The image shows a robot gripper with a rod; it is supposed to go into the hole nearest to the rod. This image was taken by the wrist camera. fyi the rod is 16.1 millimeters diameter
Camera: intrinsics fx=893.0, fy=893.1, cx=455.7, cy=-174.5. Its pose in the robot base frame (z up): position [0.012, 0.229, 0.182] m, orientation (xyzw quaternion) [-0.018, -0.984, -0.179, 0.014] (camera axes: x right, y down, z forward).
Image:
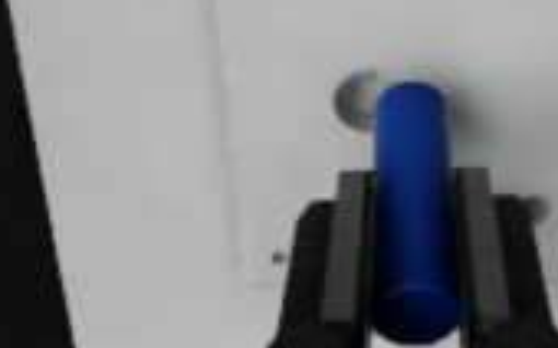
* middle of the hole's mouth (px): (372, 102)
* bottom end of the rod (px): (411, 107)
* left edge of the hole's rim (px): (333, 101)
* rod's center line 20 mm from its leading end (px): (413, 180)
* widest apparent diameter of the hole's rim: 76 px
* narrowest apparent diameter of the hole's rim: 63 px
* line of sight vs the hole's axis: 38 degrees
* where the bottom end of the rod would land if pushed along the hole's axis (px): (411, 91)
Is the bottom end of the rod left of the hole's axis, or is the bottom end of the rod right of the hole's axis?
right
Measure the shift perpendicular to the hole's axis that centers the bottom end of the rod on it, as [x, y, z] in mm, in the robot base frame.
[9.1, 2.5, 0.0]
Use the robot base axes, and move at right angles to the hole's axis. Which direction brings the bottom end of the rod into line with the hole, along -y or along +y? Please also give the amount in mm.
3 mm +y
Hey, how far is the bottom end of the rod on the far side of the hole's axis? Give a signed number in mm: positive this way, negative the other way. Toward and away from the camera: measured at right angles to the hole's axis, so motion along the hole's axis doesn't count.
-3
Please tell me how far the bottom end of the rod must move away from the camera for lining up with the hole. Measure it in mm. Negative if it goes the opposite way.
3
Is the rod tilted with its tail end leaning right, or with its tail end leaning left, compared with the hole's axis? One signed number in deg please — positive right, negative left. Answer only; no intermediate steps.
2
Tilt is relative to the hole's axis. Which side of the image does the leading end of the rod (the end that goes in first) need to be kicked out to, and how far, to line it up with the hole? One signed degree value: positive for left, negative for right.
-2°
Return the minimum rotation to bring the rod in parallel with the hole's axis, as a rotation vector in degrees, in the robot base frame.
[6, 2, 0]
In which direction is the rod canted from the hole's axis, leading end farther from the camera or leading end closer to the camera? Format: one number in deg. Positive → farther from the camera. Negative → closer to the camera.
-6
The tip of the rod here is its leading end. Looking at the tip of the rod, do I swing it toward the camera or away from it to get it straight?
Away
